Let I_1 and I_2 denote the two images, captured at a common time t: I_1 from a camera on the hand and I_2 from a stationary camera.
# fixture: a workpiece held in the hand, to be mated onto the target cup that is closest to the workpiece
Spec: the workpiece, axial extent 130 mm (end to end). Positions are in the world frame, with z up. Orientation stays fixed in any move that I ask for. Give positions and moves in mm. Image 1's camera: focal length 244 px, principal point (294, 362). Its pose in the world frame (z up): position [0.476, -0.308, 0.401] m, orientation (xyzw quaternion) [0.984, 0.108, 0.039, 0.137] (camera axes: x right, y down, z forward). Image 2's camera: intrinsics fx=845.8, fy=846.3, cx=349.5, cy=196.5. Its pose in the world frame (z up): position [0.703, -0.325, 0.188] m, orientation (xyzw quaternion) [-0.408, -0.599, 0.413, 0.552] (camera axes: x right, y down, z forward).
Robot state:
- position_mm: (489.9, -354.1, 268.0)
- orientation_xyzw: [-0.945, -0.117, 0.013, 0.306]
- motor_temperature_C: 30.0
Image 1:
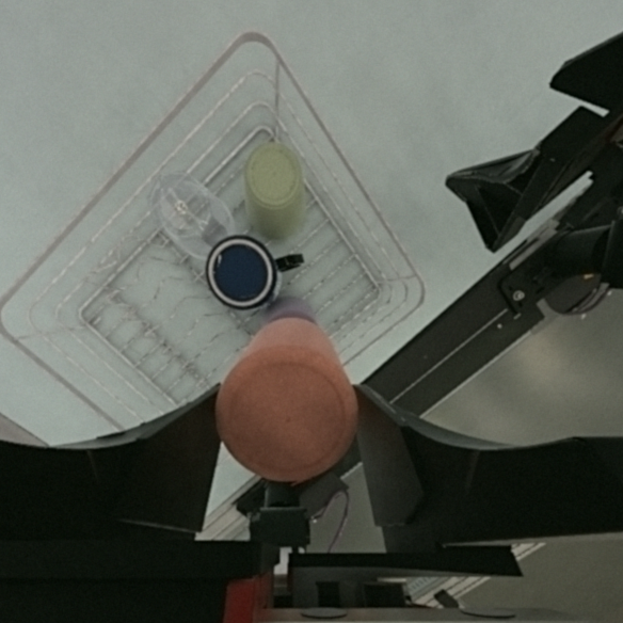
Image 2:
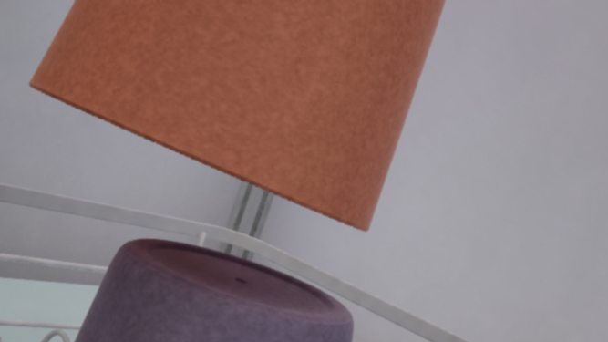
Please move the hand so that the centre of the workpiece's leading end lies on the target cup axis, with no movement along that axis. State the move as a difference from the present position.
(-1.9, 17.6, 0.0)
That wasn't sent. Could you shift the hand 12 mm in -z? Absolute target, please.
(489.9, -354.1, 256.0)
